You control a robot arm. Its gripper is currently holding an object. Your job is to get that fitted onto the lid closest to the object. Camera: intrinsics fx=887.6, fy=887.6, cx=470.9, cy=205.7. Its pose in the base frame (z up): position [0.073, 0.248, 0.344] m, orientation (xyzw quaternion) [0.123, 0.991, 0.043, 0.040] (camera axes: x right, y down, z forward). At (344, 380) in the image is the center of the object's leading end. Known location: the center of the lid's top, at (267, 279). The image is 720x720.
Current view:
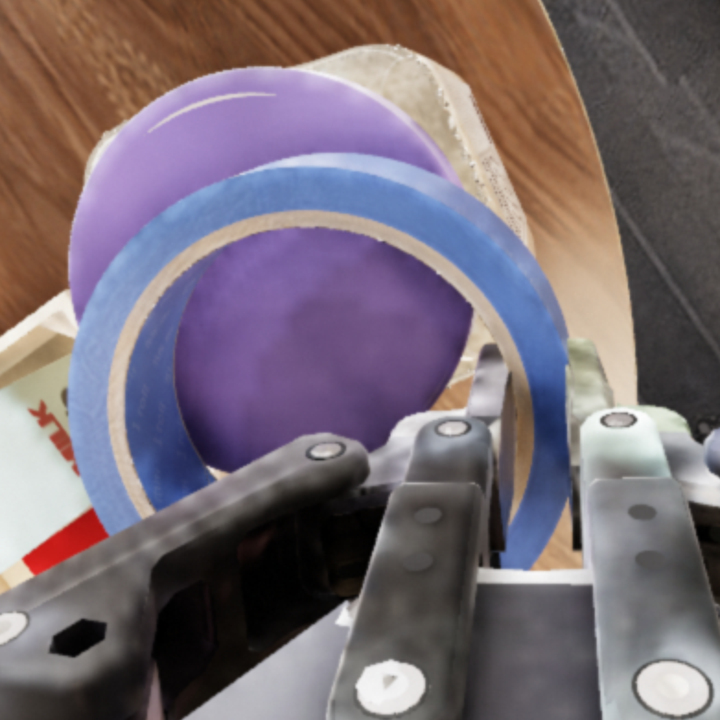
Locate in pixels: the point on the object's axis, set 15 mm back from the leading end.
(327, 407)
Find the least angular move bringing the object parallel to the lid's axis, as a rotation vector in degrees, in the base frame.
[3, -2, 0]
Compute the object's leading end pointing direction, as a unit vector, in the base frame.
[-0.03, -0.06, -1.00]
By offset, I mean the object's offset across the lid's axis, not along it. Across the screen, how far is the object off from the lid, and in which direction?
18.6 mm to the right
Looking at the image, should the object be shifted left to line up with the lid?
Yes
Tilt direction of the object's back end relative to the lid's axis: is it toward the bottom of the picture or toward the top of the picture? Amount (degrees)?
3.6 degrees down
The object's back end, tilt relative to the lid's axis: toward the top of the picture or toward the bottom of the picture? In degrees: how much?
3.6 degrees down
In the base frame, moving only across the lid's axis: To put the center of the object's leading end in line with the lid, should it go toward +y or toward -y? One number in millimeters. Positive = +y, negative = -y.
-24.6
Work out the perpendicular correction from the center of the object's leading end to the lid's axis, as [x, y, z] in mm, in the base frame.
[12.9, -24.6, 0.0]
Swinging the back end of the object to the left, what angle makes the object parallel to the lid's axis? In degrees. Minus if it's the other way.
-1.1
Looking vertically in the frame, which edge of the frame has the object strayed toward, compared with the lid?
The bottom edge
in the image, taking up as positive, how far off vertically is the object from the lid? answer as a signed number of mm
-20.6 mm
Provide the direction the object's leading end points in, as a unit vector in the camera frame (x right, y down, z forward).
[0.09, -0.16, 0.98]
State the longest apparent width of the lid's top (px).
421
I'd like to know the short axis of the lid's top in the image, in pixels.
399
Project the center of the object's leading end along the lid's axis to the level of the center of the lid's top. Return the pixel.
(351, 371)
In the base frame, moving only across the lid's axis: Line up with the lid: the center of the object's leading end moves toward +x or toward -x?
+x
